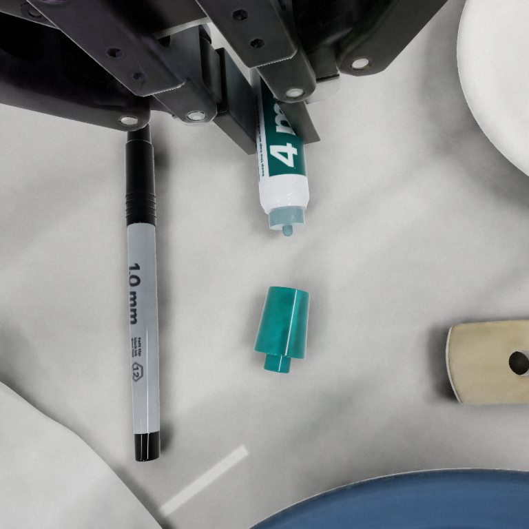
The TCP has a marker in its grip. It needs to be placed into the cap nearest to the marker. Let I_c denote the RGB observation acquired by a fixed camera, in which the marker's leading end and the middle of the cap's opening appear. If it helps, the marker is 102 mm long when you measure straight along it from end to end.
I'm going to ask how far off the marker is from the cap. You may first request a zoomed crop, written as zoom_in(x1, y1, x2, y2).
zoom_in(180, 120, 380, 320)
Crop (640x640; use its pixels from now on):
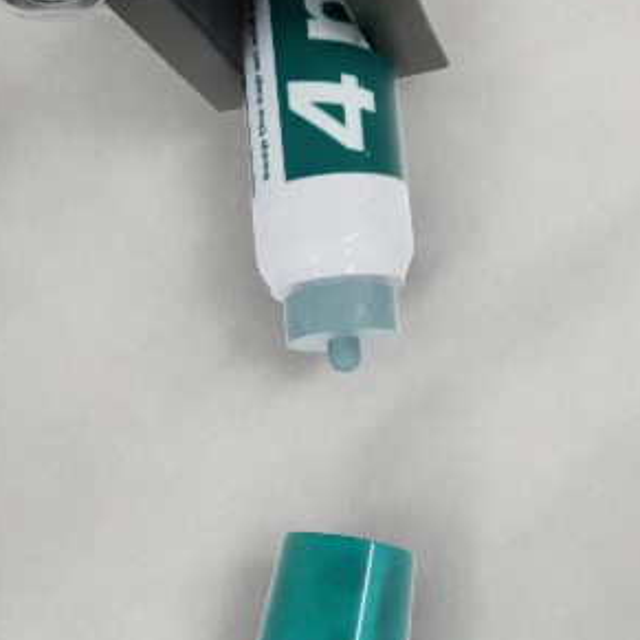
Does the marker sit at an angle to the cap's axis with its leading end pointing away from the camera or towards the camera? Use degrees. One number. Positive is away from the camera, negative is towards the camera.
5
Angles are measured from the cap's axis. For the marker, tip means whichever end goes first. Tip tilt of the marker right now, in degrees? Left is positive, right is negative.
-14°
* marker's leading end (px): (346, 373)
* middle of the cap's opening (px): (348, 544)
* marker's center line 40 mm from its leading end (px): (314, 25)
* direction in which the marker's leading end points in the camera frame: [0.09, 0.99, -0.10]
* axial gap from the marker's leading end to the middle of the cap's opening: 18 mm
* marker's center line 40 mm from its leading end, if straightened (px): (400, 40)
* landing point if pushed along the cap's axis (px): (320, 536)
